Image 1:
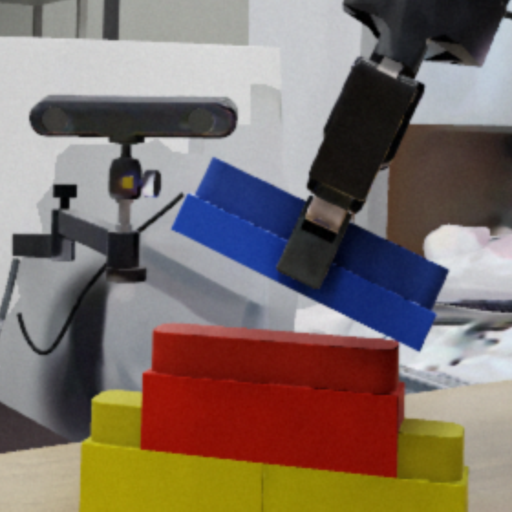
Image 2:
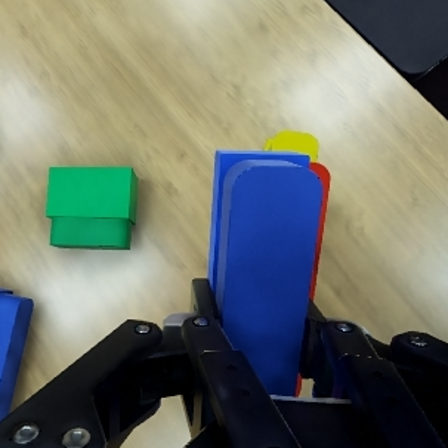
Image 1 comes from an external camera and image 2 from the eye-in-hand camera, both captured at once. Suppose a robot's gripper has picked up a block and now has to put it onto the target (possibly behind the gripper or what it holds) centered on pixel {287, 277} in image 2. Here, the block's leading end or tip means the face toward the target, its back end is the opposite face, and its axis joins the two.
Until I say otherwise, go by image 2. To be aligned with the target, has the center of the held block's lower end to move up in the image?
yes
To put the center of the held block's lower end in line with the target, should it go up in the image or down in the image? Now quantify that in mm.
9.8 mm up
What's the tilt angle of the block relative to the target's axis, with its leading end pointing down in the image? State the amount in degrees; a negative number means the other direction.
-24
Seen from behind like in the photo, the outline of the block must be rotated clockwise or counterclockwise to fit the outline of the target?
clockwise
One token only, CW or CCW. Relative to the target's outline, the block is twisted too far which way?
CCW
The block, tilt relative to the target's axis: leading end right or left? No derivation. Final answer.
left
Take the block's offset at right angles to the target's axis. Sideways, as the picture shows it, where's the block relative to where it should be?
Too far left
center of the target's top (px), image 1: (273, 335)
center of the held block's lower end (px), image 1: (294, 287)
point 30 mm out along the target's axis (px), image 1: (275, 274)
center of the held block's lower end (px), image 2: (242, 297)
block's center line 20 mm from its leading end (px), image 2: (250, 319)
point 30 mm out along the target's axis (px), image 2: (302, 274)
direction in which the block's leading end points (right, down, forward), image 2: [0.07, -0.27, 0.96]
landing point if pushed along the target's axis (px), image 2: (236, 296)
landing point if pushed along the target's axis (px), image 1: (292, 346)
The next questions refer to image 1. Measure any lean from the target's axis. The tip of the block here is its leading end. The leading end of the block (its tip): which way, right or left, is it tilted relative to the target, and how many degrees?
Left, 24°
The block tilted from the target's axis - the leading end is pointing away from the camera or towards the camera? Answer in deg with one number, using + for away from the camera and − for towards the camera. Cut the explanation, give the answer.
-3
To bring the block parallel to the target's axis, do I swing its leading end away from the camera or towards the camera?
away
